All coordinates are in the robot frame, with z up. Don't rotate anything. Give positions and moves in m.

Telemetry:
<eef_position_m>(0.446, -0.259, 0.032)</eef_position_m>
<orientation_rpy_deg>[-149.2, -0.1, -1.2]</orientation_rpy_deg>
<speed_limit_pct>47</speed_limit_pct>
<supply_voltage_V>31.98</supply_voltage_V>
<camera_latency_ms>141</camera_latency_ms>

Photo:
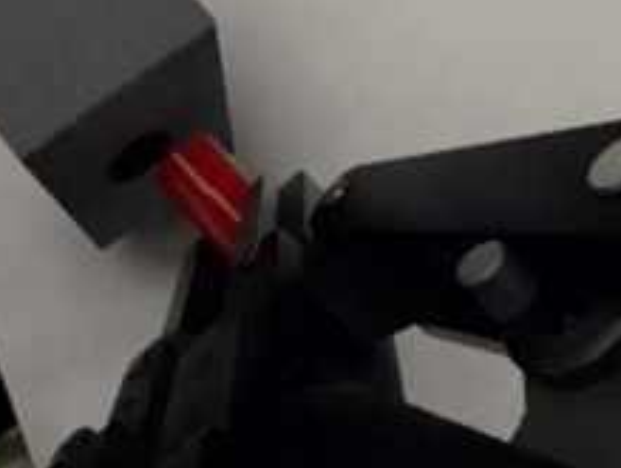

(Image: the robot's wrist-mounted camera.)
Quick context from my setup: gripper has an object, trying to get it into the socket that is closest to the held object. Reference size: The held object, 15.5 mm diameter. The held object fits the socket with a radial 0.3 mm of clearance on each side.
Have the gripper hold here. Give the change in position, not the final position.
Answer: (0.000, 0.000, 0.000)
